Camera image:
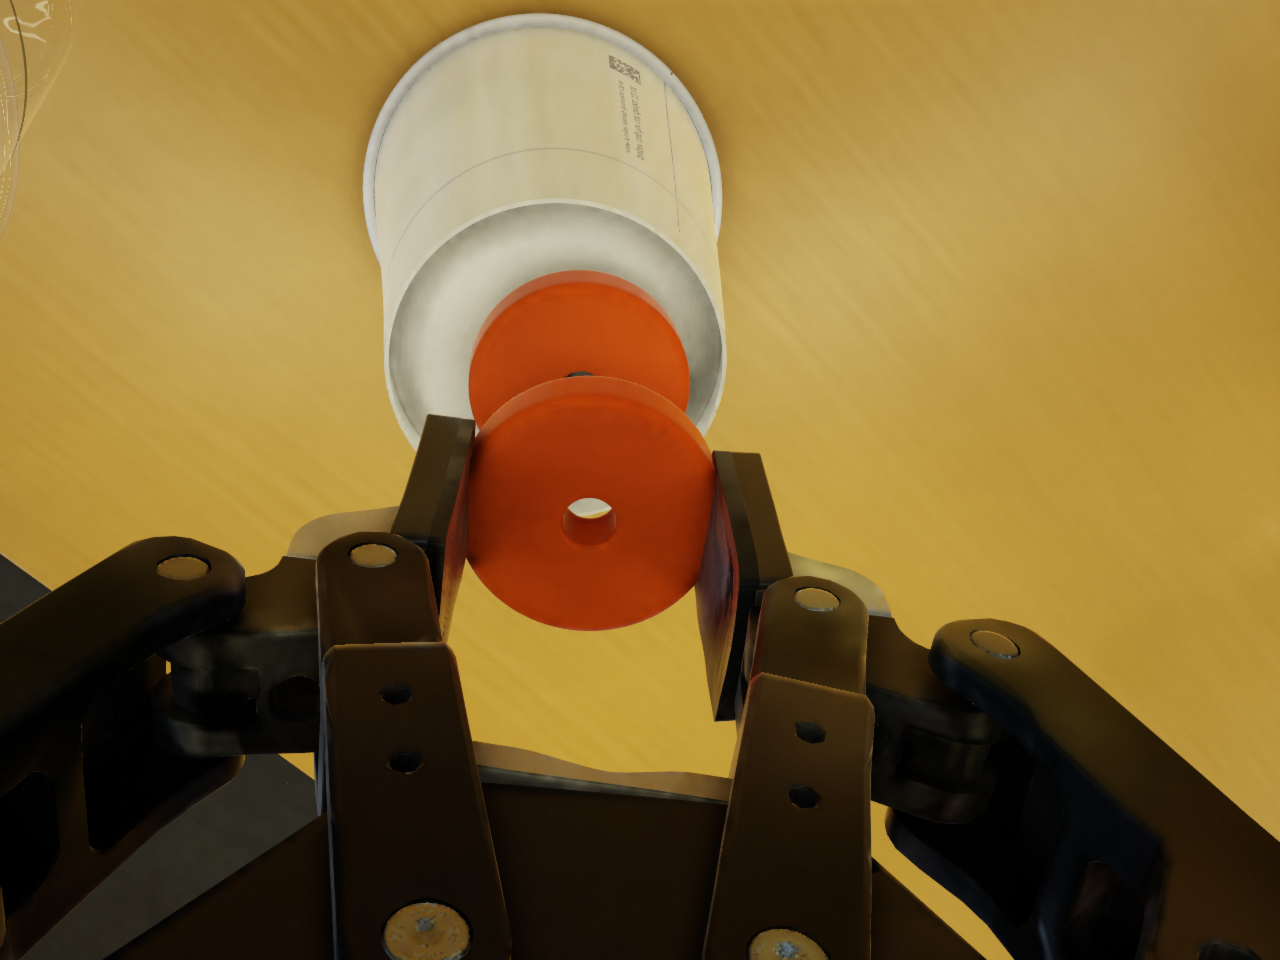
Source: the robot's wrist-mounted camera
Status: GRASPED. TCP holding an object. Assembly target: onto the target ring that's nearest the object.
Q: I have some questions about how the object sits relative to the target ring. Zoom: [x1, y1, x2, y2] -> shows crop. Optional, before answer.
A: [390, 170, 920, 700]
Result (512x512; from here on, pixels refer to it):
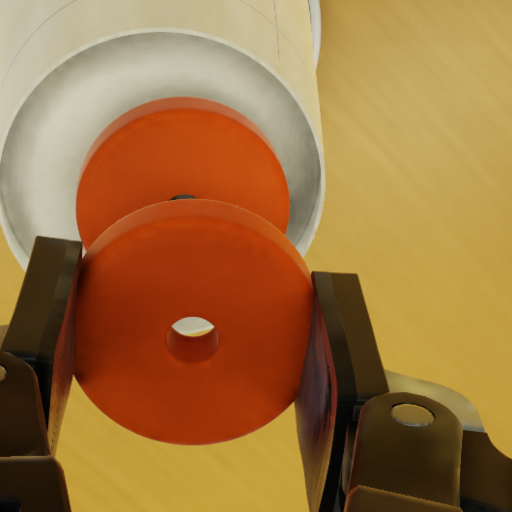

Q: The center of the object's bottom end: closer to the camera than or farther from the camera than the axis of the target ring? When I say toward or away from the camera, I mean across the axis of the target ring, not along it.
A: Farther

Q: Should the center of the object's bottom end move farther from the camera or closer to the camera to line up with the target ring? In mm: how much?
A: Closer, 2 mm
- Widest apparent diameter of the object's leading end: 247 px
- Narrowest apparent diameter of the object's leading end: 219 px

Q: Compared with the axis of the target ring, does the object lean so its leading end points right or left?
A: Right

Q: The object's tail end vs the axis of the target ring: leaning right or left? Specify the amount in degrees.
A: Left, 3°
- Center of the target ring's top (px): (183, 215)
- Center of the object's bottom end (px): (193, 310)

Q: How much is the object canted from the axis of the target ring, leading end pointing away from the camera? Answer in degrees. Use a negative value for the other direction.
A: 1
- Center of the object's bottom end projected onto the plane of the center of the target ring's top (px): (183, 225)
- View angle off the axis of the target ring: 23°
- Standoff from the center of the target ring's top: 32 mm
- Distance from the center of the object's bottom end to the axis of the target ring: 2 mm
